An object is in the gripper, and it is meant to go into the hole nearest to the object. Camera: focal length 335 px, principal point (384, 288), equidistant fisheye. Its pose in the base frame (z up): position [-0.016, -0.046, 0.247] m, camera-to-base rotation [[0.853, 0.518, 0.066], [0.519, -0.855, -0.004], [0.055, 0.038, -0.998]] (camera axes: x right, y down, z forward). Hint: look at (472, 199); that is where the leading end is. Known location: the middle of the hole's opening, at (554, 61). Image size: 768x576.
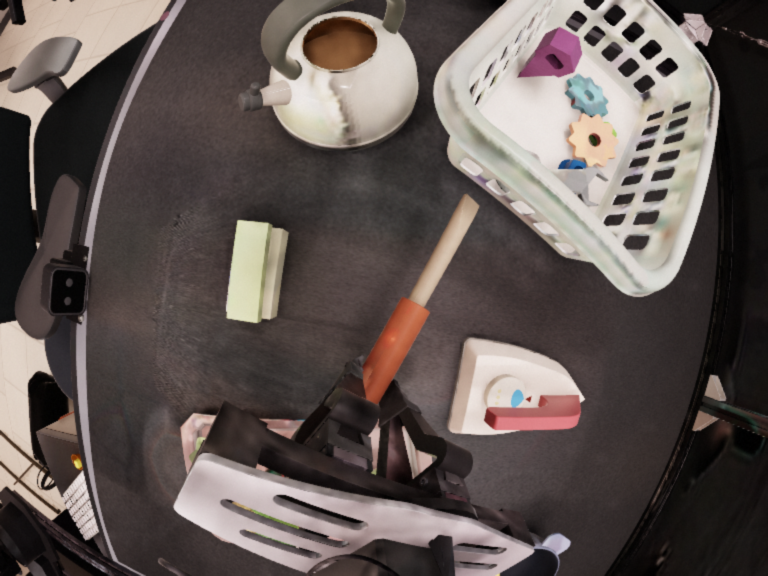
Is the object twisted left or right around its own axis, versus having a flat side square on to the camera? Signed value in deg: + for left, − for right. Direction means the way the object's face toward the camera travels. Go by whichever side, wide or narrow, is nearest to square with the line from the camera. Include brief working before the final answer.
Across its leading end, its midline runs from (465, 193) to (478, 205)
Square to the camera, that would run from (463, 194) to (481, 204)
So it's rolled about 33° right
Final answer: -33
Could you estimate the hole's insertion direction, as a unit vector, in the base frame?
[0.00, 1.00, 0.00]
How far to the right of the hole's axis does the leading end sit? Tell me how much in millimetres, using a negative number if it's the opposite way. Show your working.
Leading end at (472, 199), hole at (554, 61)
Gap along the axis ≈ 156.7 mm
Pushed straight in, it lands at (551, 56)
Its miss has a component of 4.9 px left
Scale that way ≈ 1.2 px/mm
Offset = 4.9 / 1.2 = 4.1 mm
Final answer: -4.1
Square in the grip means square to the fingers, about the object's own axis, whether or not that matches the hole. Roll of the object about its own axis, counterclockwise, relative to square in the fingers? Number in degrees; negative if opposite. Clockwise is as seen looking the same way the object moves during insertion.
-10
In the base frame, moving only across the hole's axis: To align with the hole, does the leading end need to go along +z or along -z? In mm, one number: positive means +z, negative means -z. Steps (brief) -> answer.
Move right ≈ 4.1 mm, along [0.99, 0.00, 0.17]
Move to the far side ≈ 3.6 mm, along [0.17, 0.00, -0.99]
z: 4.1 × 0.17 + 3.6 × -0.99 = -2.9 mm
Final answer: -2.9
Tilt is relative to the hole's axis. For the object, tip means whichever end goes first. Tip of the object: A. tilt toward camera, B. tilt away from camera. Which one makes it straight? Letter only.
A
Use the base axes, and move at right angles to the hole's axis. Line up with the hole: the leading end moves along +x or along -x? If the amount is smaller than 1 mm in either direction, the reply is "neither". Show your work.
Move right ≈ 4.1 mm, along [0.99, 0.00, 0.17]
Move to the far side ≈ 3.6 mm, along [0.17, 0.00, -0.99]
x: 4.1 × 0.99 + 3.6 × 0.17 = 4.7 mm
Final answer: +x
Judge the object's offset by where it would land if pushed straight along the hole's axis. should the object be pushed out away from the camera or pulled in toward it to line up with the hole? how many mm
pushed out away from the camera, 3.6 mm
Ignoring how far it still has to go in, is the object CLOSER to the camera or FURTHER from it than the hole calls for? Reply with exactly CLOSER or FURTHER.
CLOSER
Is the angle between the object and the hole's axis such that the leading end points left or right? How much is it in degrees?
Left, 2°
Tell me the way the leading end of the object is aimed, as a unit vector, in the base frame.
[-0.02, 1.00, -0.09]
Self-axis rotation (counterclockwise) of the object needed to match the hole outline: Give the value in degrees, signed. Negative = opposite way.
5
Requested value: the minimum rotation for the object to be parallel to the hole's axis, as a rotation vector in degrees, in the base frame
[5, 0, -1]
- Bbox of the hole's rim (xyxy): [545, 53, 563, 69]
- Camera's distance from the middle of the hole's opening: 31.6 cm
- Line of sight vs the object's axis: 65°
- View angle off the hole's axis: 42°
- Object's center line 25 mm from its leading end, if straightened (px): (453, 231)
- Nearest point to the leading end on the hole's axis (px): (476, 204)
